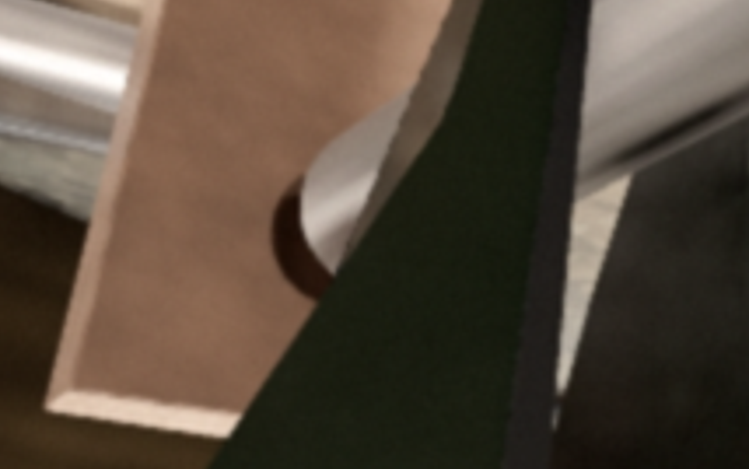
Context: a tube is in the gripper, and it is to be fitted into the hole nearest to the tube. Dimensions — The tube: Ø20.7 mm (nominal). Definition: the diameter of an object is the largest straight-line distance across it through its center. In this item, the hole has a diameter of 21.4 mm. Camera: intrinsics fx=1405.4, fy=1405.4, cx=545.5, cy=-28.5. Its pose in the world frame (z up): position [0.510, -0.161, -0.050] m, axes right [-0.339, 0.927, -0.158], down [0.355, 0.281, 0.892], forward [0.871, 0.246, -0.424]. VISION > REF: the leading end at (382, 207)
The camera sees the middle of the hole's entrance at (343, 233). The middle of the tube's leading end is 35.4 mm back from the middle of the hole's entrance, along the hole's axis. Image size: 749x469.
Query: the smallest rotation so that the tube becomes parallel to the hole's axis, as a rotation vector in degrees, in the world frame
[0, -3, -2]
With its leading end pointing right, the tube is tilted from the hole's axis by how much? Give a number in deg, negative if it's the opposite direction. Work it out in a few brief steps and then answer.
Leading end at (382, 207)
50 mm back along its center line: (511, 128)
If it were straight, that would be at (537, 104)
The difference has a component of 25.6 px left
At about 9.9 px/mm, that's 25.6 / 9.9 = 2.6 mm
Its back end leans asin(2.6 / 50) = 3° that way, so its leading end points right
Answer: 3
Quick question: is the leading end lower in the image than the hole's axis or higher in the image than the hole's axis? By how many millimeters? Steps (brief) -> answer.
Leading end at (382, 207), hole at (343, 233)
Gap along the axis ≈ 35.4 mm
Pushed straight in, it lands at (311, 253)
Its miss has a component of 22.6 px down in the image
Scale that way ≈ 6.79 px/mm
Offset = 22.6 / 6.79 = 3.3 mm
Answer: lower, 3.3 mm
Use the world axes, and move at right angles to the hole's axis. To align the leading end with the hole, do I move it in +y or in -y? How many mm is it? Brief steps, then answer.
Move right ≈ 4.5 mm, along [0.06, 0.98, -0.17]
Move down in the image ≈ -3.3 mm, along [0.01, 0.17, 0.99]
y: 4.5 × 0.98 + -3.3 × 0.17 = 3.8 mm
Answer: +y, 3.8 mm
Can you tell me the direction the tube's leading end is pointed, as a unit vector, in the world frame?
[1.00, -0.02, -0.06]
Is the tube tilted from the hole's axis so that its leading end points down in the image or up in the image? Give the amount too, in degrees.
up, 3°
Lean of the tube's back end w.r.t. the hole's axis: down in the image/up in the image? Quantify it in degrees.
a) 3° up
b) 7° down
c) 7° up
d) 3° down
d
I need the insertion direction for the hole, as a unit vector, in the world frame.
[1.00, -0.06, 0.00]
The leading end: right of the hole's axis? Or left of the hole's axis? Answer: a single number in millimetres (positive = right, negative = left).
-4.5
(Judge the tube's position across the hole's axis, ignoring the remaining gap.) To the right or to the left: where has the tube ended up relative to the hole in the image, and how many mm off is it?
To the left, 4.5 mm
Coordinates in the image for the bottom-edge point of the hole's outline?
(339, 307)
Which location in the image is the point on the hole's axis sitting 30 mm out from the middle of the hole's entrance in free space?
(405, 192)
